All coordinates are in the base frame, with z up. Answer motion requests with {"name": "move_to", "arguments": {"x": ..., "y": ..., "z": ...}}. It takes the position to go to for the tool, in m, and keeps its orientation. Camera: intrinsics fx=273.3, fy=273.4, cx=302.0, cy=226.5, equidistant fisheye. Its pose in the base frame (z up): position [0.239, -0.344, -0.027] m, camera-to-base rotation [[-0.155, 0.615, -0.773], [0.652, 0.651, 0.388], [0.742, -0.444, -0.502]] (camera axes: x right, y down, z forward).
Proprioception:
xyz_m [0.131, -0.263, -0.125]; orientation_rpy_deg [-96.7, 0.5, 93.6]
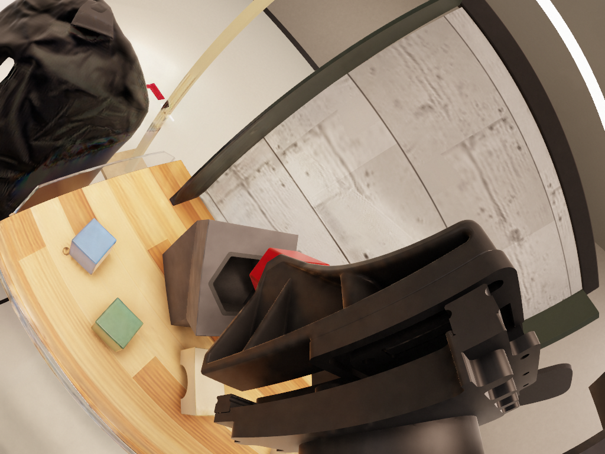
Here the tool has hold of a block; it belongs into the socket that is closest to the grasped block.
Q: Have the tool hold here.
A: {"name": "move_to", "arguments": {"x": 0.131, "y": -0.263, "z": -0.125}}
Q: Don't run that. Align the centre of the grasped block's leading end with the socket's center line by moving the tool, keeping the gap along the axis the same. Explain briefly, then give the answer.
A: Now at [0.131, -0.263, -0.125]
Move by [0.015, -0.006, -0.010]
x: 0.131 + 0.015 = 0.146
y: -0.263 - 0.006 = -0.269
z: -0.125 - 0.010 = -0.135
=> {"name": "move_to", "arguments": {"x": 0.146, "y": -0.269, "z": -0.135}}
